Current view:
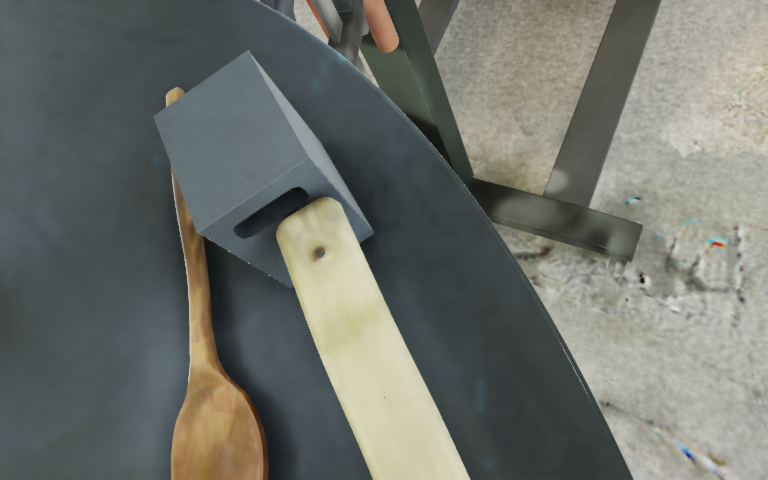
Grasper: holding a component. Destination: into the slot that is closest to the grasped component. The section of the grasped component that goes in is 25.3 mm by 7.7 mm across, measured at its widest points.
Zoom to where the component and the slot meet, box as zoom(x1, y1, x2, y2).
zoom(160, 60, 520, 420)
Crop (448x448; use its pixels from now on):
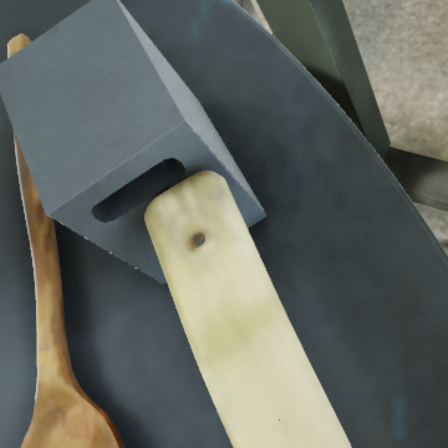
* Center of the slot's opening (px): (138, 190)
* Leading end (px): (179, 187)
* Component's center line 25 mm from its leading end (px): (212, 260)
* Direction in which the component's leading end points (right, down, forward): [-0.40, -0.78, 0.47]
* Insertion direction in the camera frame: [-0.45, -0.75, 0.48]
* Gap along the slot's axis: 2.5 mm
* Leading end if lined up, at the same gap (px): (141, 197)
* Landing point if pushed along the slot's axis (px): (176, 181)
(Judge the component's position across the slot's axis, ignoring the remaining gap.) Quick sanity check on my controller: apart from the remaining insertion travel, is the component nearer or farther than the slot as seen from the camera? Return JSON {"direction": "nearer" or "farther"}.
{"direction": "farther"}
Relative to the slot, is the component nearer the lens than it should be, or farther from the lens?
Farther
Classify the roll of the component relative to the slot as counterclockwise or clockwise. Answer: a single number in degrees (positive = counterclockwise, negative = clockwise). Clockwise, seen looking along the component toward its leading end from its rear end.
-1
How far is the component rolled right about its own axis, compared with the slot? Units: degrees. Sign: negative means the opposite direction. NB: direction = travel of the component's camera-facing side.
1
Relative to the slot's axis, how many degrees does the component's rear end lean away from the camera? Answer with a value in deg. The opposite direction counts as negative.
1
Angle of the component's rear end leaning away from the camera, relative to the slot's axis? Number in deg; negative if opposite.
1
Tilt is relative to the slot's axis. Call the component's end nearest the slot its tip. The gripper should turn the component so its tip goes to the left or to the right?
So the tip goes to the left.
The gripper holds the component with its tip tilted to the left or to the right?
The tip is tilted to the right.
